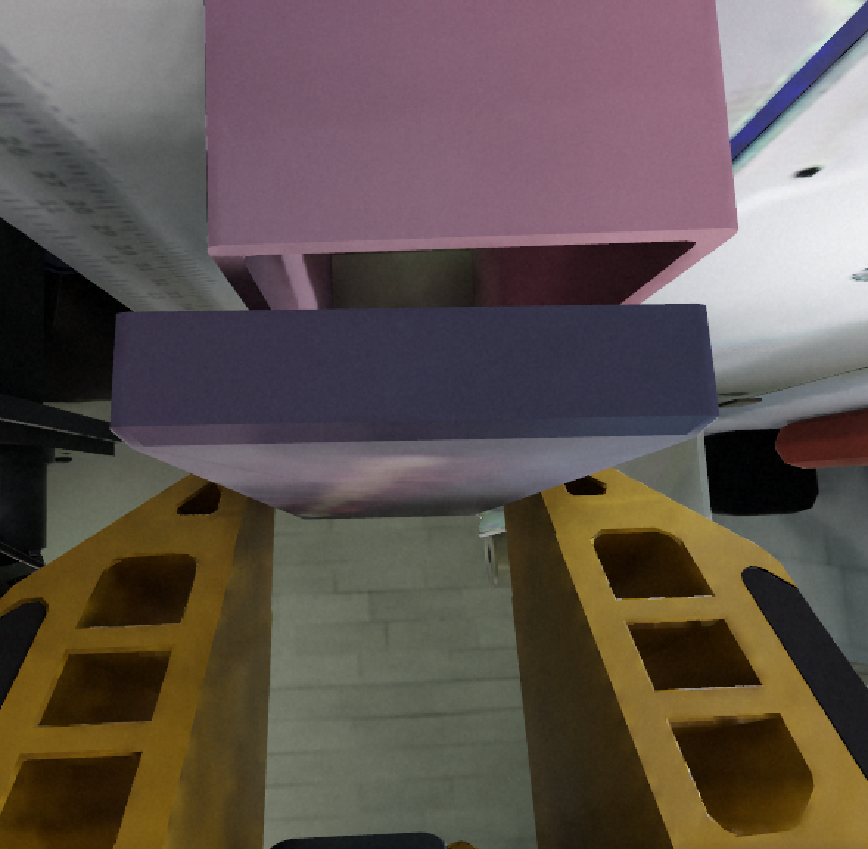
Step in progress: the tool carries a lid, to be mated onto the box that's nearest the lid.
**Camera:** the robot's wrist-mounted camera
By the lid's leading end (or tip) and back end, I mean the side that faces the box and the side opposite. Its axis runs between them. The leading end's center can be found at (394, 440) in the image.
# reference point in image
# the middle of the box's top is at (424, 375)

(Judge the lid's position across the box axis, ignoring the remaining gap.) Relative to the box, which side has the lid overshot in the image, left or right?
Left

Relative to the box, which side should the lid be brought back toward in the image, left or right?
Right
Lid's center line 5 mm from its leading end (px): (395, 477)
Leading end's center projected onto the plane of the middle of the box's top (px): (391, 380)
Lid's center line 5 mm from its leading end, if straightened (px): (396, 477)
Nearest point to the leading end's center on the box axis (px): (427, 437)

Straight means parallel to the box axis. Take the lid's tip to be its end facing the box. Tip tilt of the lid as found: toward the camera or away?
As found, the tip is tilted 5° away from the camera.

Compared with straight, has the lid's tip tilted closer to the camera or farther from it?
Farther from the camera.
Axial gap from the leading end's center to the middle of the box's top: 0.0082 m

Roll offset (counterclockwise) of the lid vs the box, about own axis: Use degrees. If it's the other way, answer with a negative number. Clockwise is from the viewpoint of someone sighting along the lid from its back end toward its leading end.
0
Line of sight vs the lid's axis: 81°

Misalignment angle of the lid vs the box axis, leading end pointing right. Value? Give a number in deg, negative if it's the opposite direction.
1

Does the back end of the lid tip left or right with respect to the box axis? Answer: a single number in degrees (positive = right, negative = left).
-1

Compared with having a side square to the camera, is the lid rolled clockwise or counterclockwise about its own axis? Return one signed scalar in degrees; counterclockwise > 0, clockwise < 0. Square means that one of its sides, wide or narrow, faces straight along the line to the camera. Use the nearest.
-2
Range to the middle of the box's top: 8.6 cm

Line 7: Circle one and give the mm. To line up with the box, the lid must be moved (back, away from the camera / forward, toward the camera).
Forward, toward the camera, 2.0 mm

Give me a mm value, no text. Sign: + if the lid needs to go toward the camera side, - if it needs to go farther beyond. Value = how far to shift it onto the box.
2.0
